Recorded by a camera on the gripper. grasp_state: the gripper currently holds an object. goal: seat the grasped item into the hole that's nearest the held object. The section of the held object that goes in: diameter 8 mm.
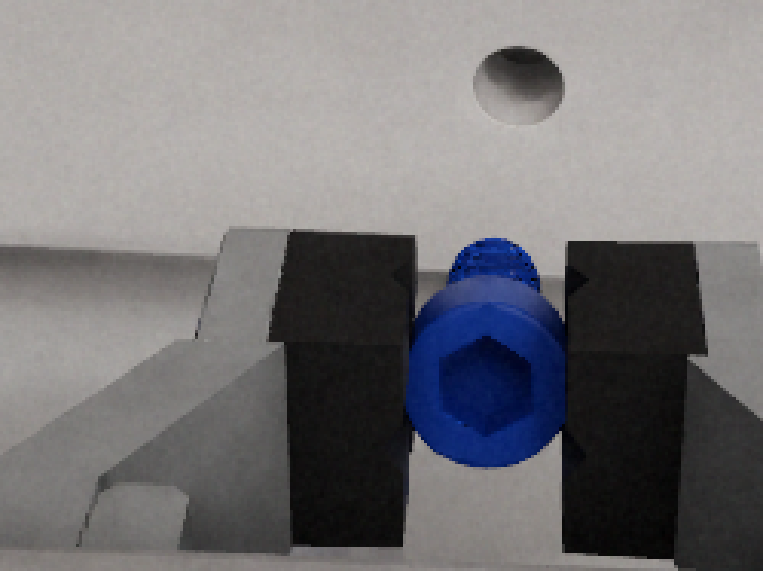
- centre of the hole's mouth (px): (518, 87)
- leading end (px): (494, 283)
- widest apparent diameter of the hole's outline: 89 px
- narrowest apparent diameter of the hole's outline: 78 px
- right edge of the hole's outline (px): (562, 94)
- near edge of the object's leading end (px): (500, 237)
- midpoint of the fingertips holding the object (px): (490, 300)
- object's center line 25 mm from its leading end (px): (487, 373)
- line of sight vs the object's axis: 15 degrees
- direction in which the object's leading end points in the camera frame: [0.05, -0.11, 0.99]
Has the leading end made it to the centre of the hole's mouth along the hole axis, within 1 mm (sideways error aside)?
no
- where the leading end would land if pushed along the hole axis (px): (519, 102)
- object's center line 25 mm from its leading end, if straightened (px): (468, 467)
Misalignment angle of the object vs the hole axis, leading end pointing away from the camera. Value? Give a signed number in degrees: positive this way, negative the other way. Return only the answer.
18
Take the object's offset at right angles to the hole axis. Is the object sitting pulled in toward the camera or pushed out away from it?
Pushed out away from the camera, 2 mm.
